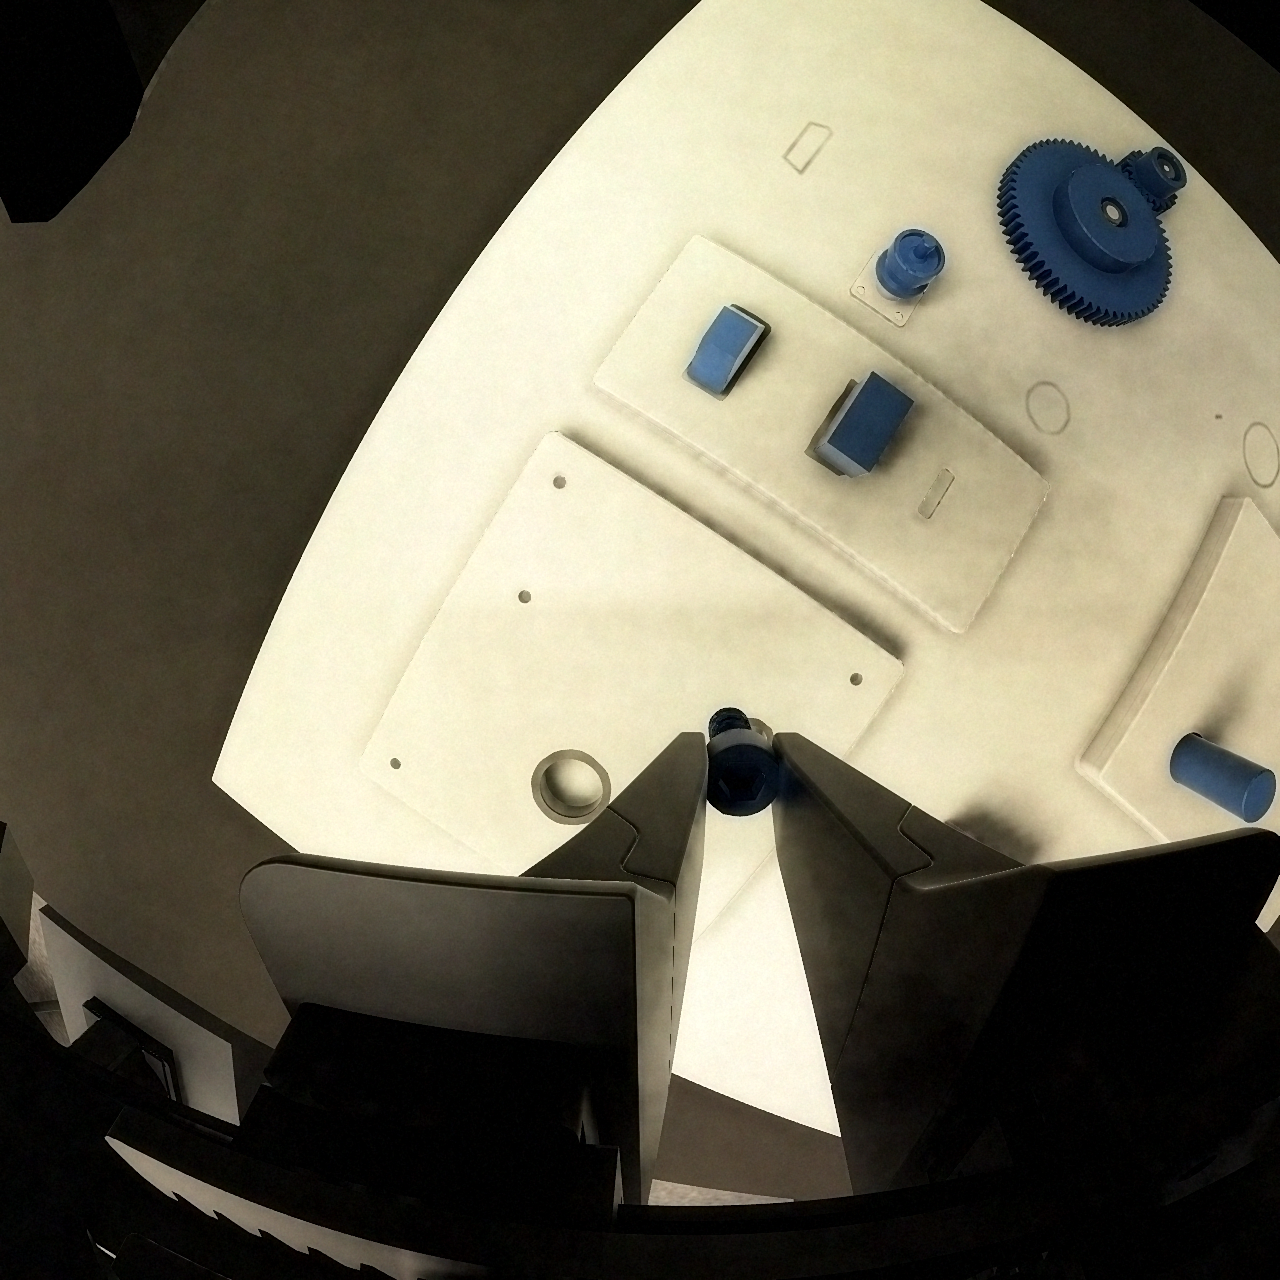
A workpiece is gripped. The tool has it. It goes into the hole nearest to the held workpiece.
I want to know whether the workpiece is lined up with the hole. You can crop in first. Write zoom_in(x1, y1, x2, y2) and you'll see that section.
zoom_in(630, 570, 880, 820)
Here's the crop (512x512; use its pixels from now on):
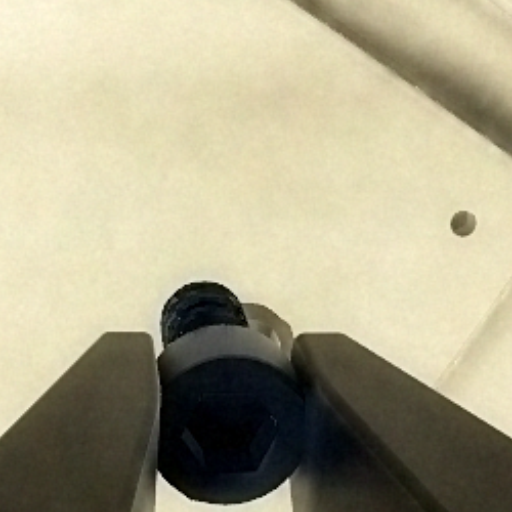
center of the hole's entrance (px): (246, 352)
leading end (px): (201, 319)
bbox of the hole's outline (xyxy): [211, 319, 280, 385]
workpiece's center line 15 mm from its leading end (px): (215, 373)

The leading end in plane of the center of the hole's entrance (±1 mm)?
no
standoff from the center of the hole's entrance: 37 mm
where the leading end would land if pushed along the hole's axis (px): (181, 234)
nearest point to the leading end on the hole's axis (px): (282, 463)

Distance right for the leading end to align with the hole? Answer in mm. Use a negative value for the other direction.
+4

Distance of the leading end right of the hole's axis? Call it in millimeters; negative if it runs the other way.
-4

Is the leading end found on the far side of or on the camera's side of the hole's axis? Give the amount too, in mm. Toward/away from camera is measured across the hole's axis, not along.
17 mm to the camera's side

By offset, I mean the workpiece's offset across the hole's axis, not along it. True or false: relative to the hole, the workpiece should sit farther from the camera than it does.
True

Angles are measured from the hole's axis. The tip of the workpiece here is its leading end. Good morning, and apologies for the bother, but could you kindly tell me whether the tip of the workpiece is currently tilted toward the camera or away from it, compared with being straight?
Toward

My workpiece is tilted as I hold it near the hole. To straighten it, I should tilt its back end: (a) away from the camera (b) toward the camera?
b
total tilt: 1.8°
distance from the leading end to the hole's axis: 18 mm
